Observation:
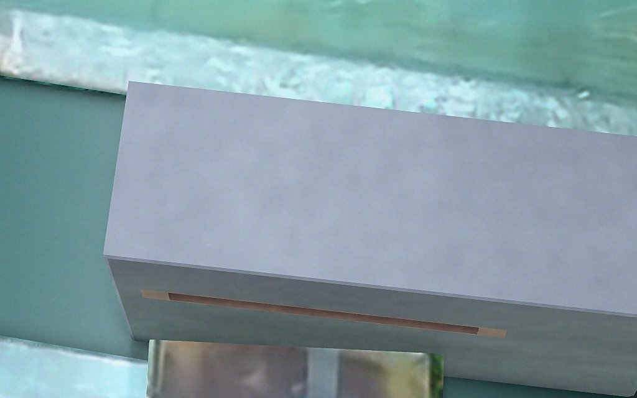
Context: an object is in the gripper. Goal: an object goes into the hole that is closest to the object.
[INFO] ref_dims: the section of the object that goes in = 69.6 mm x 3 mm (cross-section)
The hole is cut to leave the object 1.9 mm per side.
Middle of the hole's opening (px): (323, 313)
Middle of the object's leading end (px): (297, 345)
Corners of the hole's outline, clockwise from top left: (168, 292), (478, 327), (477, 334), (169, 299)
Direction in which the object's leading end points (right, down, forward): [0.04, -0.94, 0.34]
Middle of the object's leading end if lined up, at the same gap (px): (319, 345)
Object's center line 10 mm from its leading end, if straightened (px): (291, 387)
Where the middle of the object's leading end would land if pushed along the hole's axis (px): (301, 313)
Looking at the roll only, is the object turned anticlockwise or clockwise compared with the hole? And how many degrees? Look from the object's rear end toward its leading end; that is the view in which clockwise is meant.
7° clockwise
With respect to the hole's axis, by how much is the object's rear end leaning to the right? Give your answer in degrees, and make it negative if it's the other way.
4
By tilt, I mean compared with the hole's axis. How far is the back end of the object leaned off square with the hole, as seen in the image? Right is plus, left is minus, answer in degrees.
4°
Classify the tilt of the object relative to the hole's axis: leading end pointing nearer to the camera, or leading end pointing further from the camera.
Further
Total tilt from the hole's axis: 5°
